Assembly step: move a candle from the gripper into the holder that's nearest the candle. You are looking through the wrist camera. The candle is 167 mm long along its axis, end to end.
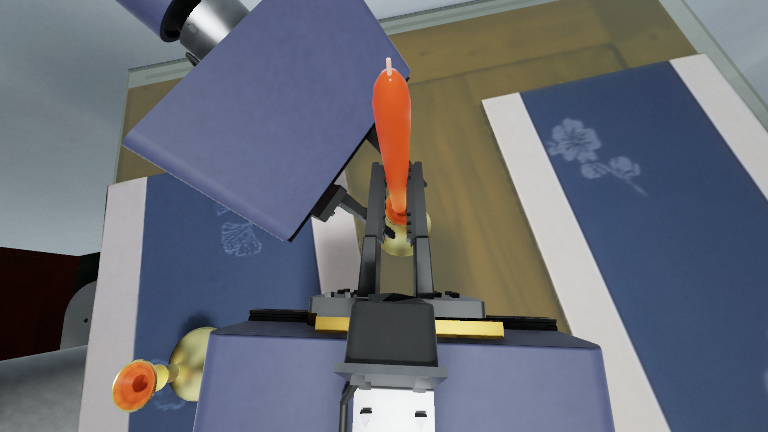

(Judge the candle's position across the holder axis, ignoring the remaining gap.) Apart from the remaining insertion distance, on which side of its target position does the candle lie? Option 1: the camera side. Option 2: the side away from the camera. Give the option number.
1
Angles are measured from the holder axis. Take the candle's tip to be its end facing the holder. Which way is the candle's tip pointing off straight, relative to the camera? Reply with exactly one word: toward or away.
away
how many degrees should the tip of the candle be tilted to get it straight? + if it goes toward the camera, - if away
+9.2°
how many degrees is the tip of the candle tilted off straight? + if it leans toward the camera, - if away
-9.2°
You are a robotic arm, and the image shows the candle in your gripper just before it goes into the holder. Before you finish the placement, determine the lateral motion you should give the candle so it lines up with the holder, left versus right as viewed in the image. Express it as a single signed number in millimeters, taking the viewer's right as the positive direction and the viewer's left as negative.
+3.1 mm
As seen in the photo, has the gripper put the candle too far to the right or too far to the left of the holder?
It has put it too far to the left.
